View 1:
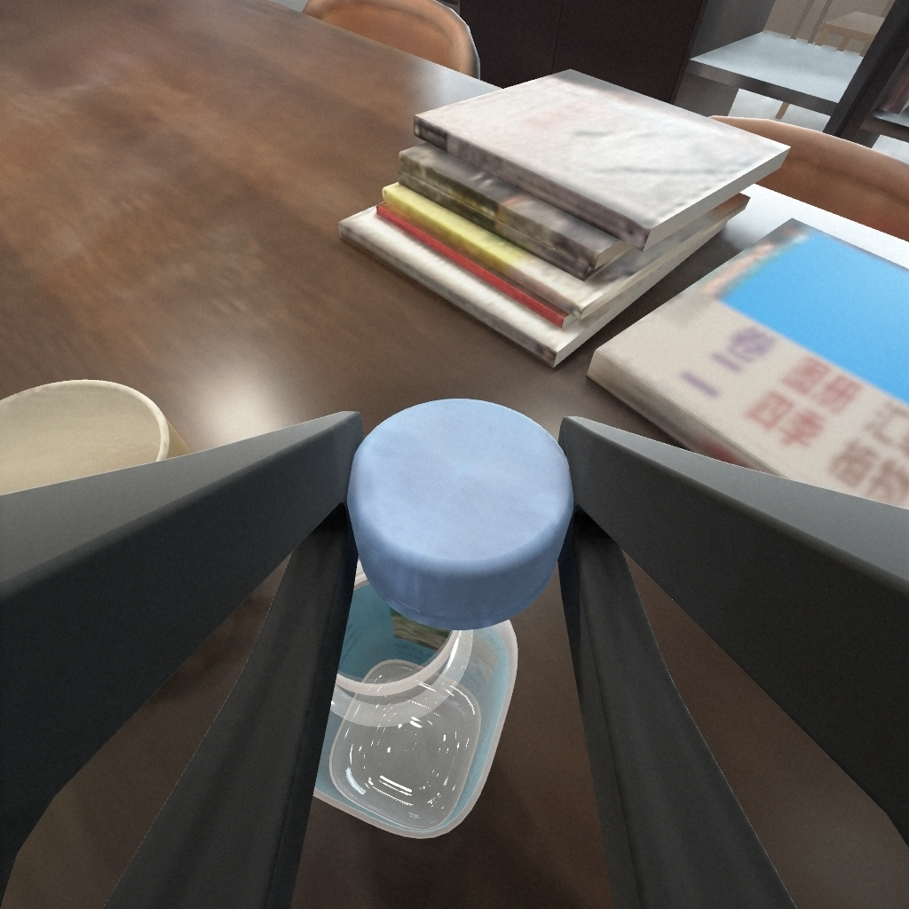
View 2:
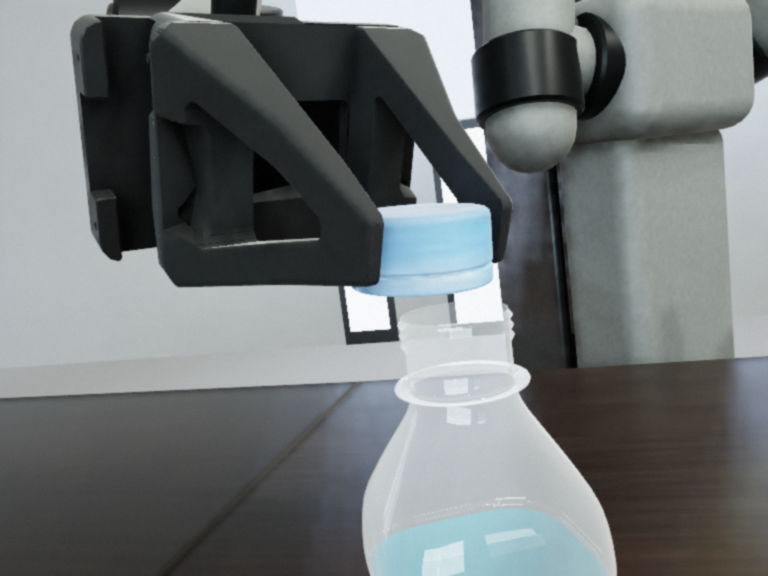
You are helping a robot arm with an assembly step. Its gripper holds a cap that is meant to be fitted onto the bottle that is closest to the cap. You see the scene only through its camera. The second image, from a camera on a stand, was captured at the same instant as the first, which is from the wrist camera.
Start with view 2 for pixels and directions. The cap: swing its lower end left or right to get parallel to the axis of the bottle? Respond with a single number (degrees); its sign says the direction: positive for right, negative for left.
+4
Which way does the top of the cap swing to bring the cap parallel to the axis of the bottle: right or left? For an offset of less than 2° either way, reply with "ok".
Left
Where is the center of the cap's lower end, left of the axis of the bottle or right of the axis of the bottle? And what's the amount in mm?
Left, 6.3 mm
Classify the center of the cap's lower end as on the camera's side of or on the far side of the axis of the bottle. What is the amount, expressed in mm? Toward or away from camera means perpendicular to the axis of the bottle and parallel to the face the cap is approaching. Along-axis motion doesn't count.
Camera's side, 12.0 mm
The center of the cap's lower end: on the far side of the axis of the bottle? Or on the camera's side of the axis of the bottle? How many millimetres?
Camera's side, 12.0 mm
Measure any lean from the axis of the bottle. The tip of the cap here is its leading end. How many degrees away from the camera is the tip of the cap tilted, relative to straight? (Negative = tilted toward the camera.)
3°
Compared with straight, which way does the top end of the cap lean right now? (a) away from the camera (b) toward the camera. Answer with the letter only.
b
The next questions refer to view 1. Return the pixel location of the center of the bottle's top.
[381, 597]
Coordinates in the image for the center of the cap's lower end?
[458, 535]
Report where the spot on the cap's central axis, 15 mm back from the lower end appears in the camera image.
[460, 473]
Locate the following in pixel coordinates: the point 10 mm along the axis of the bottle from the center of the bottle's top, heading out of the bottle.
[376, 572]
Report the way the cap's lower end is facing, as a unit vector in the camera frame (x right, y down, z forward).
[-0.02, 0.66, 0.75]
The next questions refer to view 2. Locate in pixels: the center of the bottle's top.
[453, 314]
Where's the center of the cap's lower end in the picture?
[421, 282]
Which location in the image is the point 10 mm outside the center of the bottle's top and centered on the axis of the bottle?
[449, 272]
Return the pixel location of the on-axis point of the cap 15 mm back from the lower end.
[417, 212]
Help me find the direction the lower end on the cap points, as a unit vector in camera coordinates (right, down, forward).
[0.07, 0.98, 0.20]
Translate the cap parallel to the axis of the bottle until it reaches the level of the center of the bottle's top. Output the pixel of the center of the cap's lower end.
[427, 328]
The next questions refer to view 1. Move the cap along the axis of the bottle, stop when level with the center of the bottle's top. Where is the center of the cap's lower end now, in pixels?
[455, 564]
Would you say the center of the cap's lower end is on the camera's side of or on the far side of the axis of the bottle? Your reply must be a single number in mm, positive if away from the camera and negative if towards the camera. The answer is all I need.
+5.3
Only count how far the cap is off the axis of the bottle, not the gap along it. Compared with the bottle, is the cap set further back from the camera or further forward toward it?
Further back
